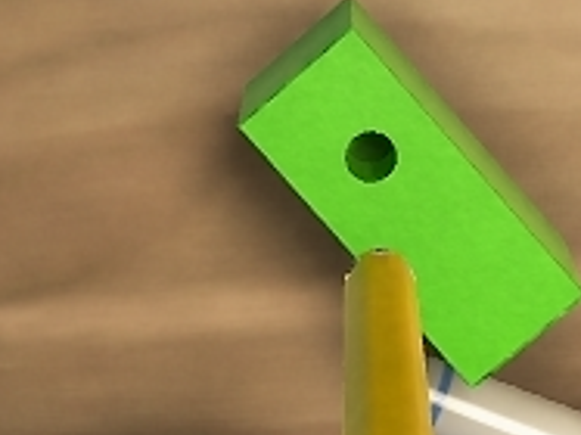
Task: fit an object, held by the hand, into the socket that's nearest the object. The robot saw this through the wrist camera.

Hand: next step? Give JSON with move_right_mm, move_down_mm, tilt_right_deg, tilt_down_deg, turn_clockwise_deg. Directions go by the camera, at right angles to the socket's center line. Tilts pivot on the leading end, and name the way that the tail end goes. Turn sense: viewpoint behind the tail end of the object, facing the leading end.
{"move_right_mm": -0.4, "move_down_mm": -5.4, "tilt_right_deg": 0, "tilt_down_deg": 1, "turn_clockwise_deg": 0}
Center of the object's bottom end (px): (378, 250)
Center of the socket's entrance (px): (371, 157)
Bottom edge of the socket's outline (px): (370, 182)
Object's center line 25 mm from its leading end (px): (381, 303)
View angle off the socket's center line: 11°
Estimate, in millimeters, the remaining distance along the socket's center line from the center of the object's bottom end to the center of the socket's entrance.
Can't tell exactly when looking along the axis: roughly 21 to 51 mm. A look from the side would settle it.
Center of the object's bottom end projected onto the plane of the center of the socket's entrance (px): (374, 200)
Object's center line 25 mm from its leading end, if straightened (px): (383, 307)
